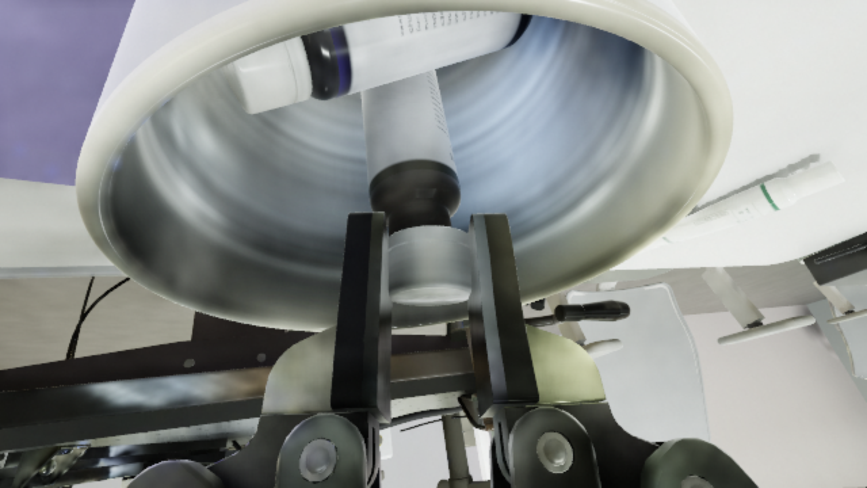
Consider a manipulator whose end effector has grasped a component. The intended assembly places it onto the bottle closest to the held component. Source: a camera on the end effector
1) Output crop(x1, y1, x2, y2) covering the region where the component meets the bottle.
crop(340, 170, 480, 310)
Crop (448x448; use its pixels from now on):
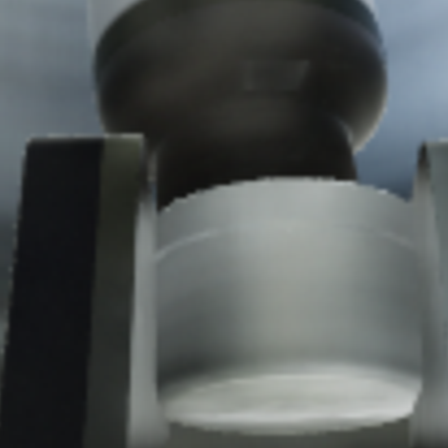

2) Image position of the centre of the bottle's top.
(259, 207)

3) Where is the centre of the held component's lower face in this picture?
(287, 233)

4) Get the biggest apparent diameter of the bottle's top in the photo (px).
204 px

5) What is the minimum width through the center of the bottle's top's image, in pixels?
96 px

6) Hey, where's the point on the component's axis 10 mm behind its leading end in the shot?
(290, 359)

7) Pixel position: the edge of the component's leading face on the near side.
(278, 176)

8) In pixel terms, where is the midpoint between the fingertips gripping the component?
(286, 218)

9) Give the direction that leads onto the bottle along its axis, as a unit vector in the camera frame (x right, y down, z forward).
[-0.14, -0.88, 0.44]

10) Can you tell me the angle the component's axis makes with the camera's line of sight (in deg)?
69°

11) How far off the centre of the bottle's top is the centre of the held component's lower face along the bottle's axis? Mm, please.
3.5 mm

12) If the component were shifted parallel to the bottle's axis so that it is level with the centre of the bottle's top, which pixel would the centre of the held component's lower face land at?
(280, 193)

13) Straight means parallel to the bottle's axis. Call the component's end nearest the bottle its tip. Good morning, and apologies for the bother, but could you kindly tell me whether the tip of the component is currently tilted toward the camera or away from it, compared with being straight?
Toward

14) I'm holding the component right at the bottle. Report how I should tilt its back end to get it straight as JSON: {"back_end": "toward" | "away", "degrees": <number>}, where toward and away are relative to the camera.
{"back_end": "toward", "degrees": 5}

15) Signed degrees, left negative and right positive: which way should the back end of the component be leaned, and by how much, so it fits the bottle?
+7°

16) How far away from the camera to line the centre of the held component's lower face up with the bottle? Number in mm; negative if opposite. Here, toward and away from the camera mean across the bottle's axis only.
1.7

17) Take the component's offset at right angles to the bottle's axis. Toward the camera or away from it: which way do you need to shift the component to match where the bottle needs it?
Away

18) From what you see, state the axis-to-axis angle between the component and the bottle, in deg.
8°
